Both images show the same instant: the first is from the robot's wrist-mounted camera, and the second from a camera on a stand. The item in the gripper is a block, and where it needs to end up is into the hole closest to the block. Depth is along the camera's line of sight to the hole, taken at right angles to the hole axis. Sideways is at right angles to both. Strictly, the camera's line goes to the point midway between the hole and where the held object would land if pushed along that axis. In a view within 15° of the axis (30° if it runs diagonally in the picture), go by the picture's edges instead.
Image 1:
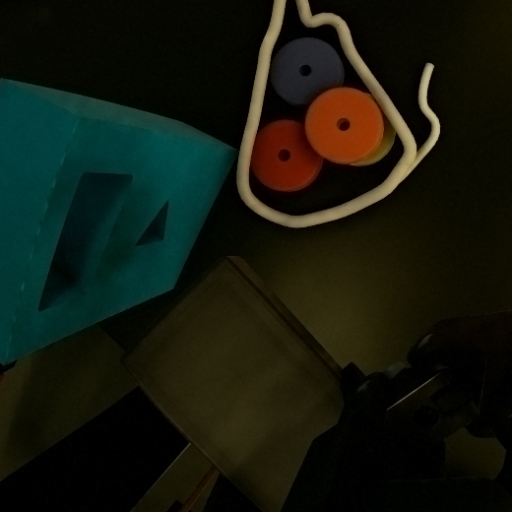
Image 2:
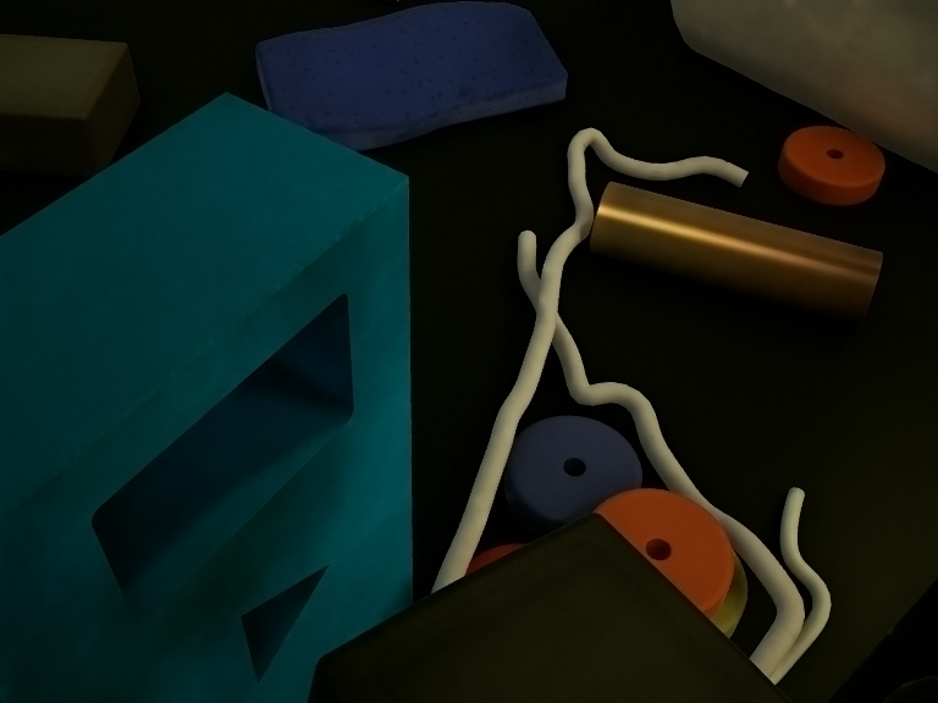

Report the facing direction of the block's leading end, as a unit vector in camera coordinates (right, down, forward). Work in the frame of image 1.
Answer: [-0.67, -0.74, -0.02]
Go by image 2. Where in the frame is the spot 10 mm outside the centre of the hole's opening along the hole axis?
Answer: (294, 488)
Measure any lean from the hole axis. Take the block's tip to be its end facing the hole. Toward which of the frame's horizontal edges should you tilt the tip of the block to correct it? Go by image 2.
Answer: Toward the bottom edge
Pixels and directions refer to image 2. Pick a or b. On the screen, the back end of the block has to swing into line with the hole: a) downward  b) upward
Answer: b
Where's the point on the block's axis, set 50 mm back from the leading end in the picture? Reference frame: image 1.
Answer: (277, 411)
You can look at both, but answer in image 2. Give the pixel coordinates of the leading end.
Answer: (444, 632)
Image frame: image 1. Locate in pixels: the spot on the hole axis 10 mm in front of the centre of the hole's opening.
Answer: (105, 254)
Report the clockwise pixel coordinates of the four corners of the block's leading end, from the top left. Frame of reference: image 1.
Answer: (114, 358), (222, 252), (239, 254), (145, 343)
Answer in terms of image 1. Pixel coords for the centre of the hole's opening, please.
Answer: (84, 241)
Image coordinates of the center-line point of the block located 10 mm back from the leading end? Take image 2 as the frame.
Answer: (487, 686)
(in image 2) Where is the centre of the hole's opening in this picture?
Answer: (244, 457)
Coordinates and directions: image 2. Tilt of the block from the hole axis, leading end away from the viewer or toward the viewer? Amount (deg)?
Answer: Away, 7°
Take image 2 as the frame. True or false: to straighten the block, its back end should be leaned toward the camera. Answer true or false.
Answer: false
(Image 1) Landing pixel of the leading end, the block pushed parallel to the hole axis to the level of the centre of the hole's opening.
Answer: (92, 247)
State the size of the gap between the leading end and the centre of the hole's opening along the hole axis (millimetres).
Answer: 40.1 mm
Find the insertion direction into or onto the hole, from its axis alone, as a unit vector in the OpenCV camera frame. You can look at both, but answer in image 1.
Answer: [-0.85, -0.52, 0.10]
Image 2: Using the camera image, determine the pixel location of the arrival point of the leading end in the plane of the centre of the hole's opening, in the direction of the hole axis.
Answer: (234, 496)
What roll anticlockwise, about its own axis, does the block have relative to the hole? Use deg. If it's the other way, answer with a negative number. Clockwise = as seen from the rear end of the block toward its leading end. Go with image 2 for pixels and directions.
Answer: -13
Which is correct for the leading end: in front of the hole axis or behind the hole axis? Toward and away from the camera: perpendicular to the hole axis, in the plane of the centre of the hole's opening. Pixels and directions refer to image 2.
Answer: Behind
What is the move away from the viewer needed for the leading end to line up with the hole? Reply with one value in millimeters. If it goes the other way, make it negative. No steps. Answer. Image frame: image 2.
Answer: -4.5
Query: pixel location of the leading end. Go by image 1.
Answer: (179, 303)
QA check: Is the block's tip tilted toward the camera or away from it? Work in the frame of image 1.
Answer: The tip is tilted 9° toward the camera.
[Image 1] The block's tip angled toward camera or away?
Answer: toward
